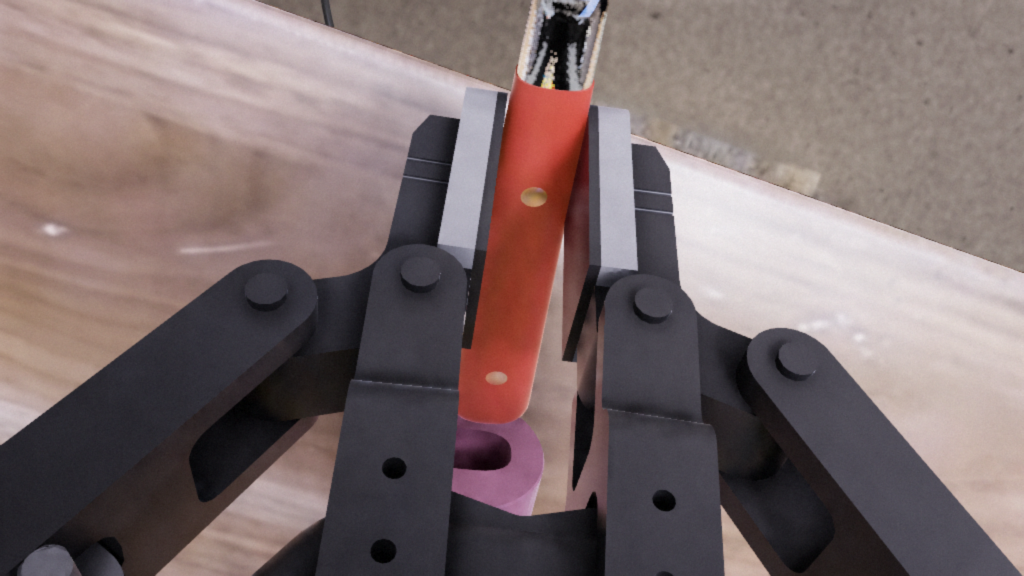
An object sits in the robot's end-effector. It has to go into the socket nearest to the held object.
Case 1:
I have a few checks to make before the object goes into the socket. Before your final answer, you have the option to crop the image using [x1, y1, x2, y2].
[210, 100, 670, 560]
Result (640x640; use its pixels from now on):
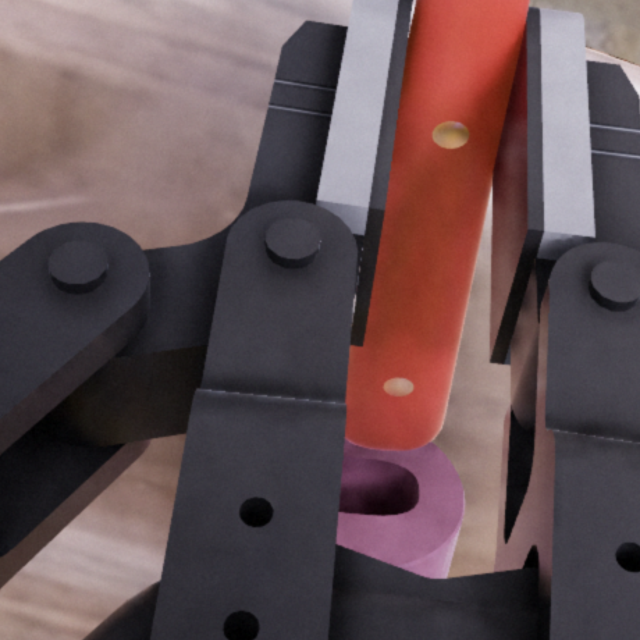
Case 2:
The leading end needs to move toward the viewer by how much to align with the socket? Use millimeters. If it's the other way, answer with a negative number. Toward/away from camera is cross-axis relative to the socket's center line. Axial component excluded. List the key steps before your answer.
Leading end at (383, 435), socket at (359, 485)
Gap along the axis ≈ 6.4 mm
Pushed straight in, it lands at (377, 464)
Its miss has a component of 24.0 px away from the viewer
Scale that way ≈ 4.51 px/mm
Offset = 24.0 / 4.51 = 5.3 mm
Answer: +5.3
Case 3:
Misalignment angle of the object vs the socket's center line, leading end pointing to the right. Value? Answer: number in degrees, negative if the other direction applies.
0
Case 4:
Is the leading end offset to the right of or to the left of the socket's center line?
right
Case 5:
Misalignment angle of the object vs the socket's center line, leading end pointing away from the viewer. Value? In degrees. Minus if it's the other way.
+11
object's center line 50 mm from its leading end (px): (430, 209)
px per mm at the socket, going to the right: 6.4
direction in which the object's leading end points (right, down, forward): [-0.14, 0.68, 0.72]
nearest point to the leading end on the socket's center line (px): (365, 456)
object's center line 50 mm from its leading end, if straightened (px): (439, 166)
